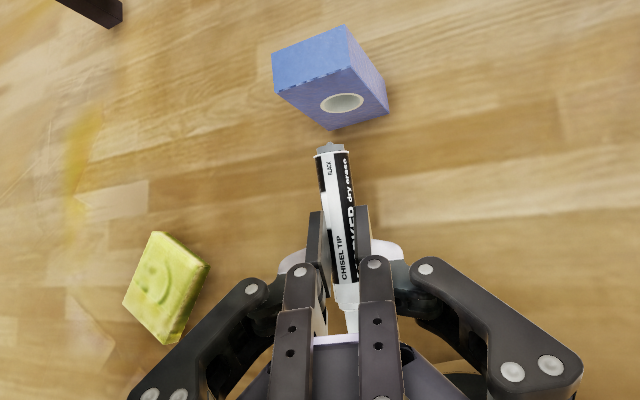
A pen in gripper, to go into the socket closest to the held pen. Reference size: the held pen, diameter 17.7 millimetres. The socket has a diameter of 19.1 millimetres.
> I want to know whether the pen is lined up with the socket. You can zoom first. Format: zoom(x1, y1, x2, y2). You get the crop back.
zoom(190, 60, 410, 280)
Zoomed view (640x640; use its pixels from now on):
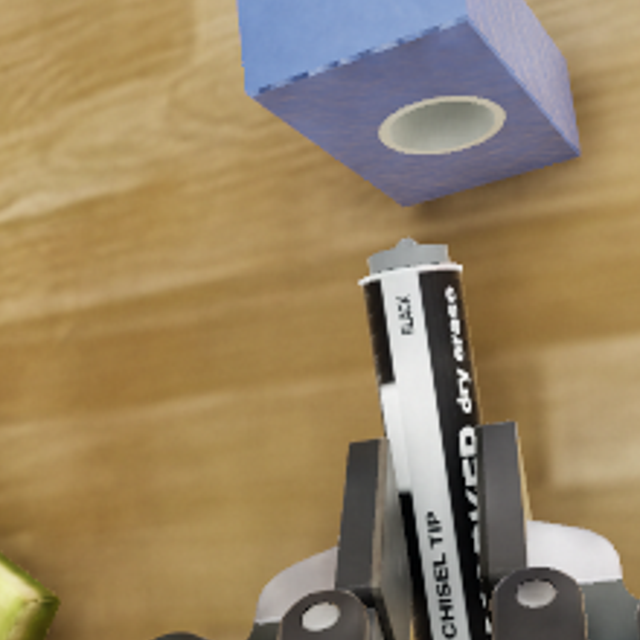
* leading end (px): (405, 238)
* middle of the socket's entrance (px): (441, 126)
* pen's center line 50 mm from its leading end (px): (447, 528)
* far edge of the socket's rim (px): (443, 149)
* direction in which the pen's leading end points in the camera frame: [-0.14, -0.99, 0.03]
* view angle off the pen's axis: 80°
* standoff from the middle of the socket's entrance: 21 mm
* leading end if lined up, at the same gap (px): (457, 239)
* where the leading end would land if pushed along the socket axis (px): (391, 124)
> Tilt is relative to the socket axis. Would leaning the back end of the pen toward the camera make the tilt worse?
No
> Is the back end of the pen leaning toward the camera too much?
No
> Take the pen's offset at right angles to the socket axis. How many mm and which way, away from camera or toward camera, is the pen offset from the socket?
4 mm toward the camera.
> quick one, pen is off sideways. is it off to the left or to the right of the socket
to the left
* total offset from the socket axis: 10 mm
